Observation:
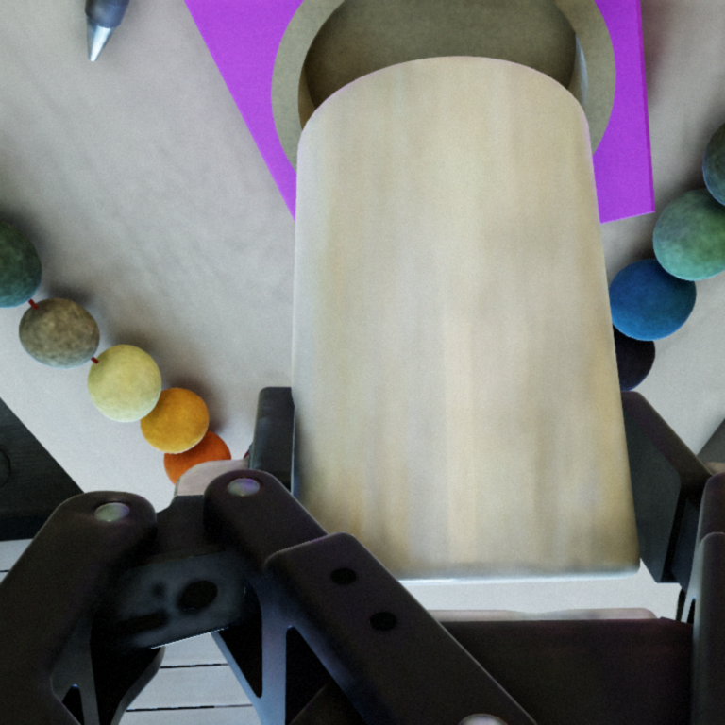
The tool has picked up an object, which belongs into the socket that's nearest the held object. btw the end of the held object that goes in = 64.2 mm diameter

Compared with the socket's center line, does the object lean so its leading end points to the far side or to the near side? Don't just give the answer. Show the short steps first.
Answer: If it were straight, the object would be seen about 34° from end-on
It's seen about 58° from end-on
Its rear end leans 58 - 34 = 24° to the far side, so its leading end points to the near side
=> near side

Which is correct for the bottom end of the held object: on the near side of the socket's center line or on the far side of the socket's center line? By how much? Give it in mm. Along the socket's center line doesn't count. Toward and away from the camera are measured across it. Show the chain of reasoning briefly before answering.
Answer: Leading end at [440, 146], socket at [441, 109]
Gap along the axis ≈ 16.2 mm
Pushed straight in, it lands at [438, 106]
Its miss has a component of 3.3 px to the near side
Scale that way ≈ 3.77 px/mm
Offset = 3.3 / 3.77 = 0.9 mm
=> 0.9 mm to the near side
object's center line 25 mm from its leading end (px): [446, 248]
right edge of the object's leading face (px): [586, 133]
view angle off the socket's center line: 32°
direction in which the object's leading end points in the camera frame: [-0.02, -0.95, 0.30]
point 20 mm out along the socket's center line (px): [443, 159]
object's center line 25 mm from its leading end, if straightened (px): [444, 218]
